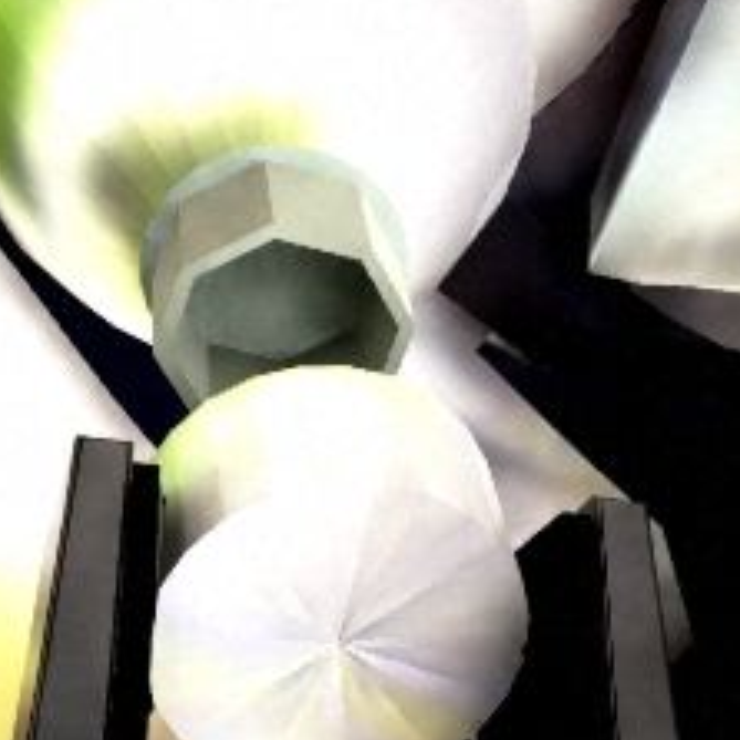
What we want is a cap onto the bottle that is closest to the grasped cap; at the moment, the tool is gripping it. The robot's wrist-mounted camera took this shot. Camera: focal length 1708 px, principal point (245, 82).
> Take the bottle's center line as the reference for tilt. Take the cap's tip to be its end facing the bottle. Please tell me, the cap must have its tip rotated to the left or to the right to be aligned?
To the right.
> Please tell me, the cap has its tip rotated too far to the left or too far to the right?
Too far to the left.
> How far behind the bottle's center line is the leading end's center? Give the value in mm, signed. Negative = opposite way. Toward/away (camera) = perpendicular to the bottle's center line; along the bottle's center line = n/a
4.4
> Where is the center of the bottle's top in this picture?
(283, 340)
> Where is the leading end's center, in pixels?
(309, 503)
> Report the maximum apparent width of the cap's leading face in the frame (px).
346 px
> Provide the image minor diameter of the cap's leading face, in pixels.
282 px
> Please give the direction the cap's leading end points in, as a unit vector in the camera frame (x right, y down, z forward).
[-0.09, -0.39, 0.92]
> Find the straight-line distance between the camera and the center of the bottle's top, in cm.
15.4 cm
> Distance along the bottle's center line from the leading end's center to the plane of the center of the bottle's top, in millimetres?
17.8 mm
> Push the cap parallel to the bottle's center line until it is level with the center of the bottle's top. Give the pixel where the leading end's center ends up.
(294, 381)
